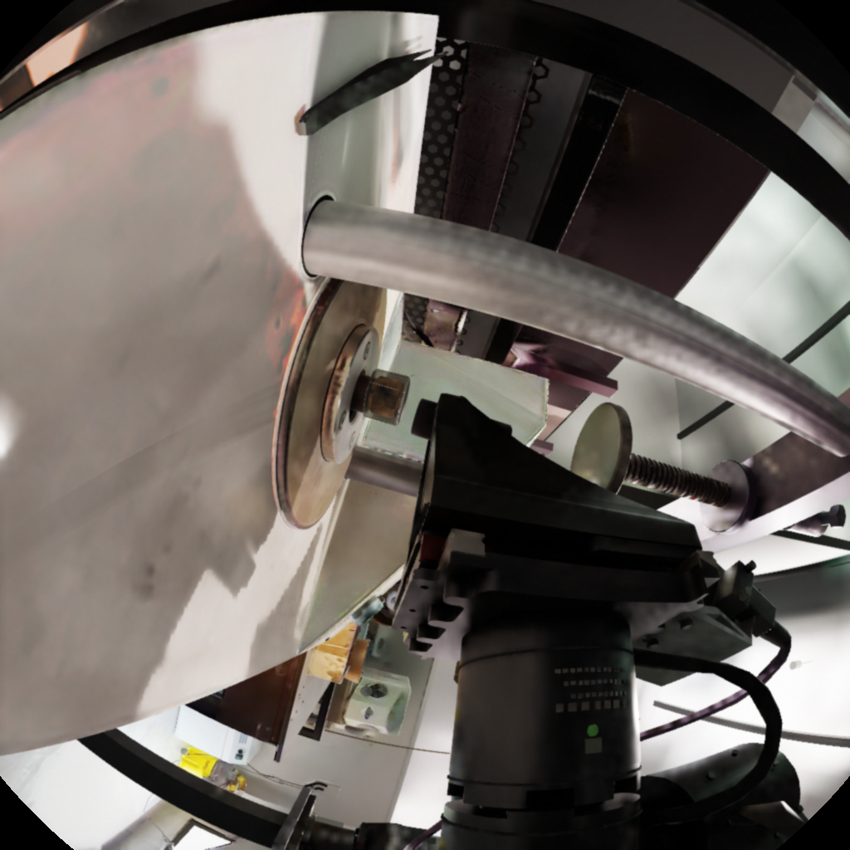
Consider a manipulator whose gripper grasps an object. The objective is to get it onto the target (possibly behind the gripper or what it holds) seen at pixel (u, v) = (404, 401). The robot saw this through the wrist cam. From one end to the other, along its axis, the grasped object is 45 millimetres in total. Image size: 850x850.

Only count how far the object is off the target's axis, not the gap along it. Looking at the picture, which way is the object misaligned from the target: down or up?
Down
